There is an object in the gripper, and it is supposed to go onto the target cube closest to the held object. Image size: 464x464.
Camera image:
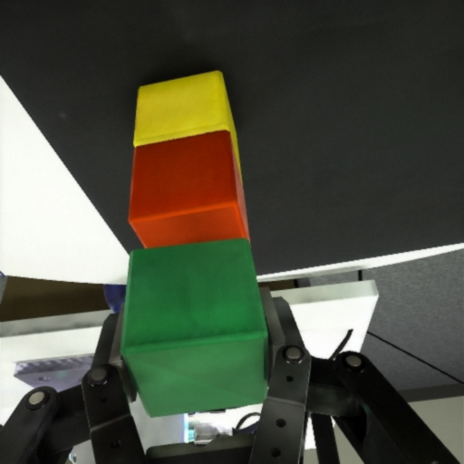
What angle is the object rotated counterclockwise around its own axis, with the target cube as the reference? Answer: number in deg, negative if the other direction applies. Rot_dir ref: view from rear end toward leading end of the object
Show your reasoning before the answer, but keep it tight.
Across its leading end, its midline runs from [141, 286] to [249, 274]
Matched to the target cube, that would run from [143, 291] to [248, 269]
So it's rolled about 8° clockwise
Answer: -8
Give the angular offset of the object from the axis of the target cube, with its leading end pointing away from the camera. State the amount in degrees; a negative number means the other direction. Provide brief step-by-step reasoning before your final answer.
If it were straight, the object would be seen about 60° from end-on
It's seen about 48° from end-on
Its rear end leans 60 - 48 = 12° closer to the camera, so its leading end points farther from the camera
Answer: 12
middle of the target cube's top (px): [194, 243]
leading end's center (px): [195, 280]
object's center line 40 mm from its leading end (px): [200, 357]
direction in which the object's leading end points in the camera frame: [-0.10, -0.66, 0.74]
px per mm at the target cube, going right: 2.1
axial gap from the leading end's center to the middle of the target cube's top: 20.2 mm
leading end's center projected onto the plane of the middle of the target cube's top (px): [194, 243]
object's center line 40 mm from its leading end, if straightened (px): [198, 367]
